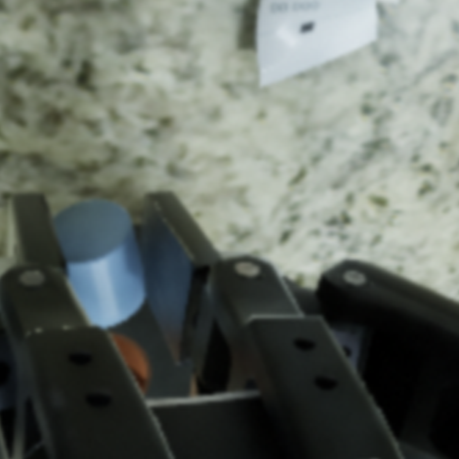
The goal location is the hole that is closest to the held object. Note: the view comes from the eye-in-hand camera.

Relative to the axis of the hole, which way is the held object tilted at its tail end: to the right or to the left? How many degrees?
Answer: 2° left
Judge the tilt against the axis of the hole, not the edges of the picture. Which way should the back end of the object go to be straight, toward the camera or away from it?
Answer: Toward the camera, by 7°.
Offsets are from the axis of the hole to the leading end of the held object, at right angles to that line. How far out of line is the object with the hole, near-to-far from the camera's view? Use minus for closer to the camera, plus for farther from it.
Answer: +10 mm
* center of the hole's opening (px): (99, 376)
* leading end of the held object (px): (101, 294)
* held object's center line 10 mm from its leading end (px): (93, 262)
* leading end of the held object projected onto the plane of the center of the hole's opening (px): (110, 336)
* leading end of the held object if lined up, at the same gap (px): (90, 335)
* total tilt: 8°
